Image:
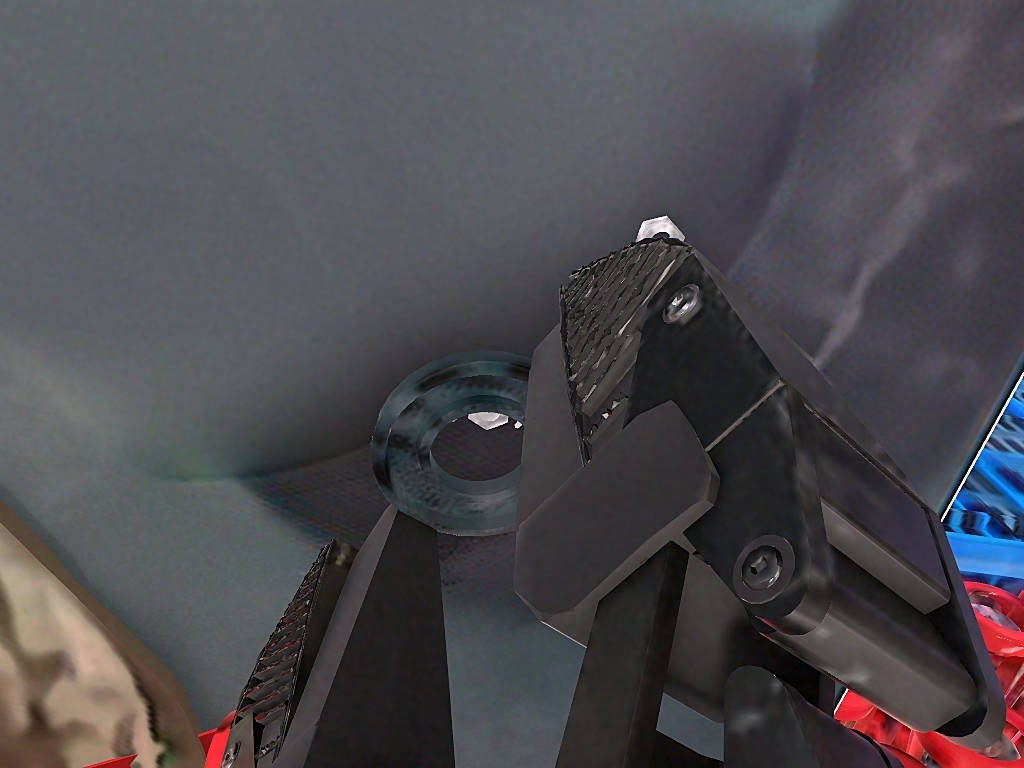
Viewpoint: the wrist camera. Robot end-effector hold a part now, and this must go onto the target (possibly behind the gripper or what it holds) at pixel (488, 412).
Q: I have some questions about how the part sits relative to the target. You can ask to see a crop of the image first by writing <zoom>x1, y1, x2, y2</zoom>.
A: <zoom>280, 250, 640, 610</zoom>
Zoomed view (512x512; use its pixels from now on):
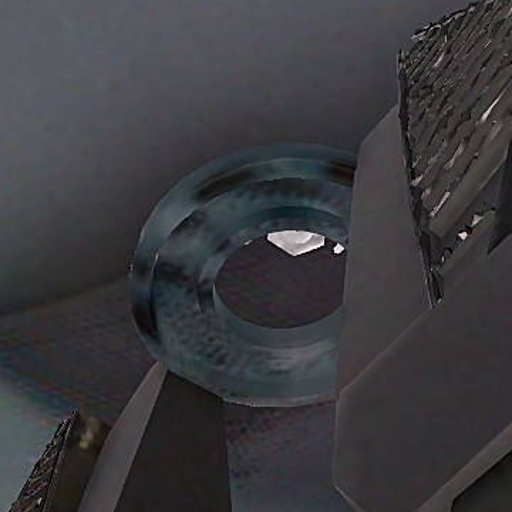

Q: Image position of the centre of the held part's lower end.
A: [286, 272]

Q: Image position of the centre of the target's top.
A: [296, 230]

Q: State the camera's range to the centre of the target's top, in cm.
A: 15.4 cm

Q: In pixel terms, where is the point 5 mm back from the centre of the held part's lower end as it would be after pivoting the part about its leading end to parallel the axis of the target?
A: [284, 289]

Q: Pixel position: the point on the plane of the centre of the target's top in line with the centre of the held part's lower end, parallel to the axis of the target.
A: [287, 257]

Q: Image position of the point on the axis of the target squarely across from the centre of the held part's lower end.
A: [295, 245]

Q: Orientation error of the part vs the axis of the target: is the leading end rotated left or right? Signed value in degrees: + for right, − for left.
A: -7

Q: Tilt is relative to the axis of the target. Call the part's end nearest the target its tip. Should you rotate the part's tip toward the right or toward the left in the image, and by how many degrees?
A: Toward the right, 7°

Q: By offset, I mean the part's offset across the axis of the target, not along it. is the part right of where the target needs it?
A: no

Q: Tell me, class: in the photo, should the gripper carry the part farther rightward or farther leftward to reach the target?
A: It should carry it farther rightward.

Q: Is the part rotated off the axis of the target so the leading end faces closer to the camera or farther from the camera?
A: Closer

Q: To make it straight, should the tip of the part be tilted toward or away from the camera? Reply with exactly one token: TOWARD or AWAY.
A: AWAY

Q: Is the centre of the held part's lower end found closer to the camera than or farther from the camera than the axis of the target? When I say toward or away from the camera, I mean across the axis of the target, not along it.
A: Farther
